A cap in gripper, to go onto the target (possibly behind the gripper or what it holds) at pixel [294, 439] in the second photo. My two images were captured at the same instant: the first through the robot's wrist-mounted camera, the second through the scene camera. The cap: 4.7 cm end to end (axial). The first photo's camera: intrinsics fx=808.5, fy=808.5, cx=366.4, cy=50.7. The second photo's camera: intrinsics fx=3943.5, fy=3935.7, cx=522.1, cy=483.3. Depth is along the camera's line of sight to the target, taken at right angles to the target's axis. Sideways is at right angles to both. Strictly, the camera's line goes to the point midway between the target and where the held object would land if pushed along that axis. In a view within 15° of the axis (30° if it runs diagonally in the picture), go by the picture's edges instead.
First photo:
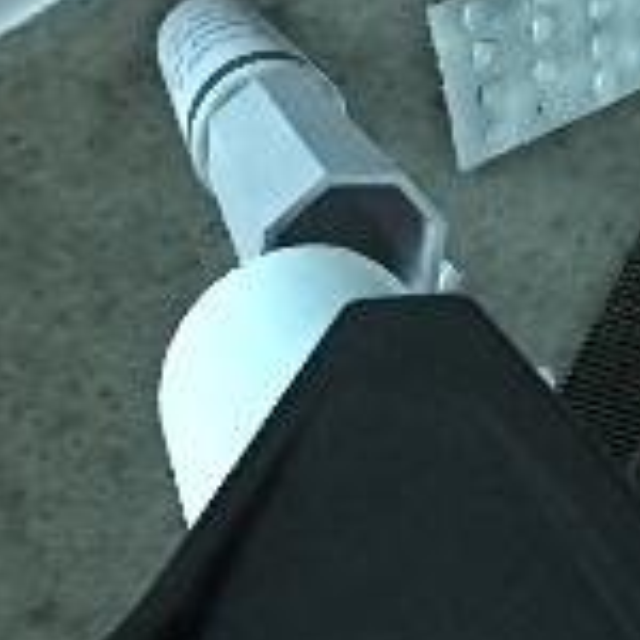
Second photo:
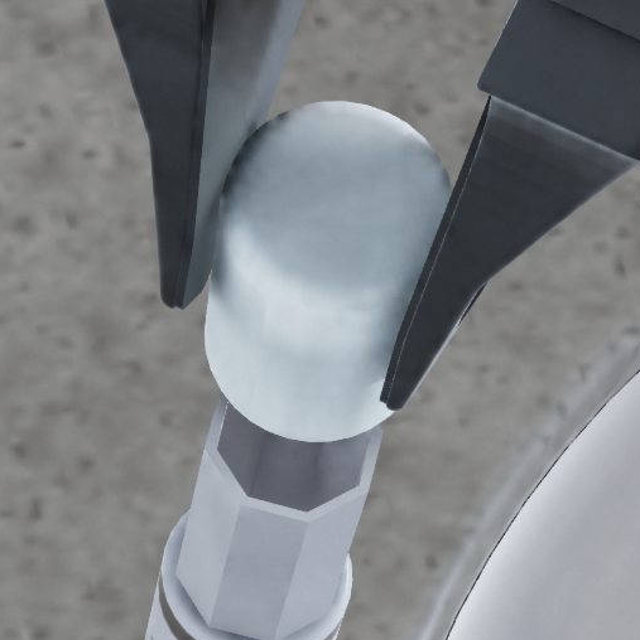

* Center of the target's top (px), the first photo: (355, 263)
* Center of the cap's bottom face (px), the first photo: (290, 360)
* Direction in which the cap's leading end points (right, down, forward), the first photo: [-0.39, -0.20, 0.90]
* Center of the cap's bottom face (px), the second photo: (313, 346)
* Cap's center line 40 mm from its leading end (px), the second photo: (336, 222)
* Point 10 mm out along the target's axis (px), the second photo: (303, 408)
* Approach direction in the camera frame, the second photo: [-0.17, 0.41, 0.90]
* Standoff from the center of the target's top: 4.4 mm
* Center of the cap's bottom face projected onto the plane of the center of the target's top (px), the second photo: (309, 360)
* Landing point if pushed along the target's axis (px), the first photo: (281, 339)
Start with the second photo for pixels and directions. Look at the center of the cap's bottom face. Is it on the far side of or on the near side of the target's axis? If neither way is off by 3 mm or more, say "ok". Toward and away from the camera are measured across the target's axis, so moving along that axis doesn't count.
Far side
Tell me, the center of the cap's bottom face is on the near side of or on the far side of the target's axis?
Far side
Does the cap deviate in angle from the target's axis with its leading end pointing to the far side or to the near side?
Far side
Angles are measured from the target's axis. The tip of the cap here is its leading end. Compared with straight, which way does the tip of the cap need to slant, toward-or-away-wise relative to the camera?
Toward the camera
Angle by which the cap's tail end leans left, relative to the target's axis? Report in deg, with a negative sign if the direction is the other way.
1.9
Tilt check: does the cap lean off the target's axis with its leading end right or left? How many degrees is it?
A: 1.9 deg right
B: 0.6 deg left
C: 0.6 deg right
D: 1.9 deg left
A
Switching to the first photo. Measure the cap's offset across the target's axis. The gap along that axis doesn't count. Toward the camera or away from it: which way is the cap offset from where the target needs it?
Away
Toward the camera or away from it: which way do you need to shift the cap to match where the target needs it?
Toward
